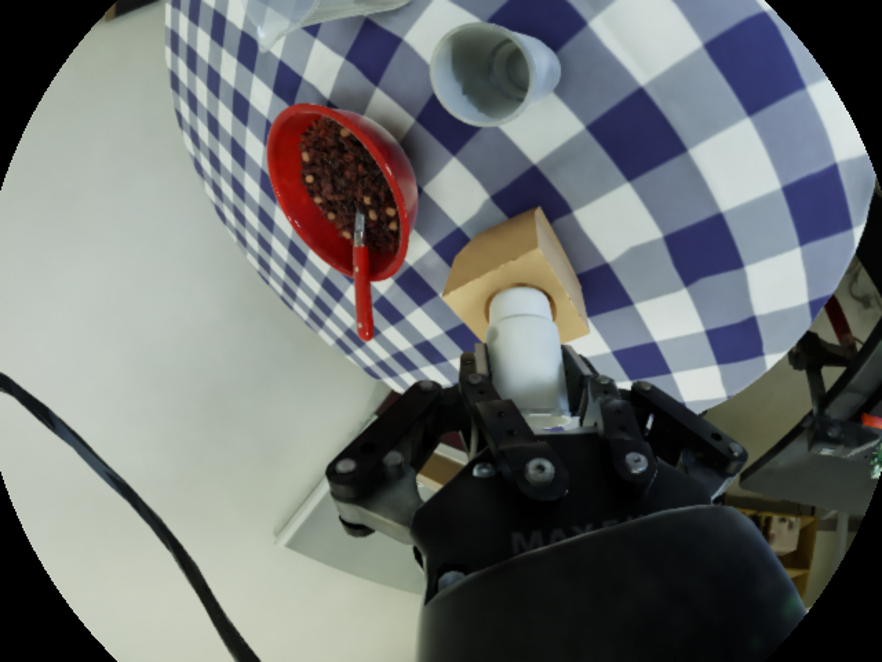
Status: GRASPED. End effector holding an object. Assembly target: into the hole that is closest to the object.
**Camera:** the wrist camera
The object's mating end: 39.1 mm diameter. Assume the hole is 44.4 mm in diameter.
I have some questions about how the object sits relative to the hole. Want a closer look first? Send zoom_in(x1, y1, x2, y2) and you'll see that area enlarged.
zoom_in(350, 180, 620, 450)
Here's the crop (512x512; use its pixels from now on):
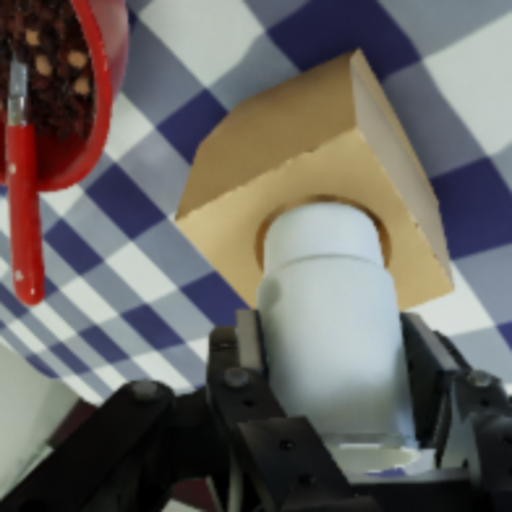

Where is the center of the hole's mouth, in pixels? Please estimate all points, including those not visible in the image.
(322, 251)

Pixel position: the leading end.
(320, 226)

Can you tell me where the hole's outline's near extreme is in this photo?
(324, 194)

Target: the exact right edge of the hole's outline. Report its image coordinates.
(391, 254)

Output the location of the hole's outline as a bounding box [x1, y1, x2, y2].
[254, 194, 391, 301]

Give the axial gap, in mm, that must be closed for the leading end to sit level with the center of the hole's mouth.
6.5 mm

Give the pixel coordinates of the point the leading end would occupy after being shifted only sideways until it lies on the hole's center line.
(322, 265)

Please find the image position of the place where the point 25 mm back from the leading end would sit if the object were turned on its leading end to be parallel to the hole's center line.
(317, 285)

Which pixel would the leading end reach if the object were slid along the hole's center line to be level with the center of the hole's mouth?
(320, 213)

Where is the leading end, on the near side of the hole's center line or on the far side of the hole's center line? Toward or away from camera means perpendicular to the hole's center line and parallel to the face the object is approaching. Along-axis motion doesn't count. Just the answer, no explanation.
Near side

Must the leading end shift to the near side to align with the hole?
No

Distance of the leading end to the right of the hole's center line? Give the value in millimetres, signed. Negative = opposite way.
-1.1

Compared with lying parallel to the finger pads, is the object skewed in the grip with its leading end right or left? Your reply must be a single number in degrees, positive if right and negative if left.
-1

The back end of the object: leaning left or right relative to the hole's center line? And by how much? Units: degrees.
6° right

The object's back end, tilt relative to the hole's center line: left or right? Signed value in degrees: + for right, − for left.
6

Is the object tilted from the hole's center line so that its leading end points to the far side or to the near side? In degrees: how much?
20° to the near side

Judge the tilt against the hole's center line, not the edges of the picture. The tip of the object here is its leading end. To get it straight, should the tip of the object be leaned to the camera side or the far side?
Lean it 20° to the far side.
